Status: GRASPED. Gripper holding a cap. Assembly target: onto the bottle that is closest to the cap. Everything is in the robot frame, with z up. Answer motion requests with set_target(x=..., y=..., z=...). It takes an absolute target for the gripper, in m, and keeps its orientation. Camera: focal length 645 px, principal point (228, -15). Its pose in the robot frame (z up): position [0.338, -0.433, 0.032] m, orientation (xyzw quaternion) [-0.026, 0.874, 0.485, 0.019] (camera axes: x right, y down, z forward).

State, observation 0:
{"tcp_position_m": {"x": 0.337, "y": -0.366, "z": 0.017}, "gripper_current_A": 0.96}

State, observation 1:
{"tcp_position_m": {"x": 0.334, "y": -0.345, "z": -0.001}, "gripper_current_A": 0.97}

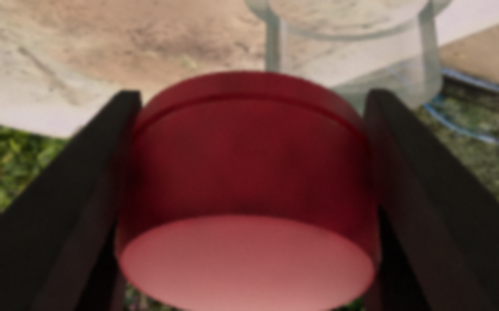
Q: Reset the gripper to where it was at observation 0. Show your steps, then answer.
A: Now at {"x": 0.334, "y": -0.345, "z": -0.001}
Move by {"x": 0.003, "y": -0.021, "z": 0.018}
x: 0.334 + 0.003 = 0.337
y: -0.345 - 0.021 = -0.366
z: -0.001 + 0.018 = 0.017
=> set_target(x=0.337, y=-0.366, z=0.017)
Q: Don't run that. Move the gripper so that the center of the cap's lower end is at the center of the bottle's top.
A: set_target(x=0.320, y=-0.345, z=-0.010)
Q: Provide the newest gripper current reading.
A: 0.97 A
